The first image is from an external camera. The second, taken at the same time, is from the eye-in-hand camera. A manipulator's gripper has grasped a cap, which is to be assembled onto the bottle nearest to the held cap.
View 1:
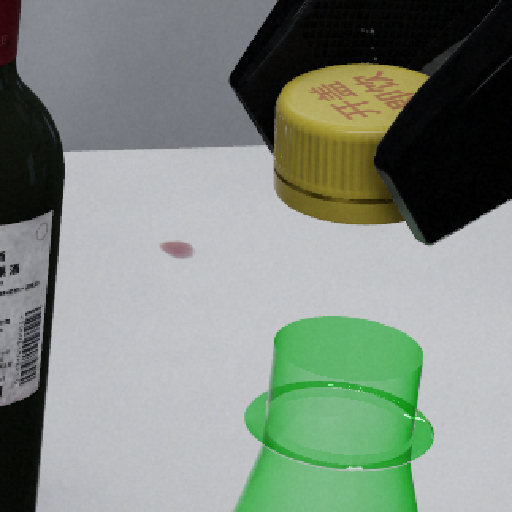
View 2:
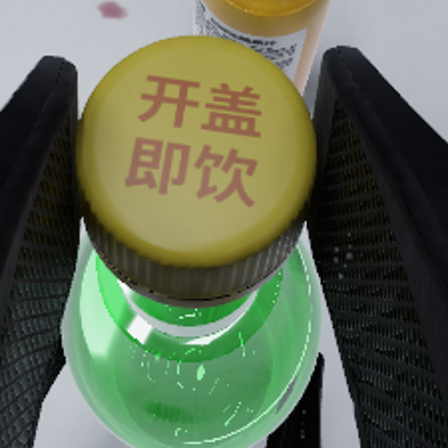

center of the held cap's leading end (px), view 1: (363, 186)
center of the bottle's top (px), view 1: (349, 347)
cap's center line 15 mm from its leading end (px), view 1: (365, 105)
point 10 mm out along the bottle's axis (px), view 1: (355, 295)
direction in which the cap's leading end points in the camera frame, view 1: [-0.01, 0.90, 0.44]
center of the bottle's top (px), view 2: (188, 238)
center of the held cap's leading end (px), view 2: (194, 188)
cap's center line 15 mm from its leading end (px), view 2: (196, 142)
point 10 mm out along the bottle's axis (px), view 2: (188, 224)
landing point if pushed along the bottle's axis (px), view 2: (193, 235)
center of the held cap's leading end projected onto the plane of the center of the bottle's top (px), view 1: (344, 346)

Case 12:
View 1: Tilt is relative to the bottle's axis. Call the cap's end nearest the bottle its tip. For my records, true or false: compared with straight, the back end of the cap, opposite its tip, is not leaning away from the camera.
True

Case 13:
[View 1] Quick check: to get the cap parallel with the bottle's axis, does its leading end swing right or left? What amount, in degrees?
left, 5.3°

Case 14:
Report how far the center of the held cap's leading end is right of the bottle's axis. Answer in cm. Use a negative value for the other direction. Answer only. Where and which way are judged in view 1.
-0.07

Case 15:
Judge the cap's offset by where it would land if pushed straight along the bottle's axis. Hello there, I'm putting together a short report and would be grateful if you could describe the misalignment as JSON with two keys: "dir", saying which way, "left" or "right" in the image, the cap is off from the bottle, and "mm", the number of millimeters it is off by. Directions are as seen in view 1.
{"dir": "left", "mm": 0.7}
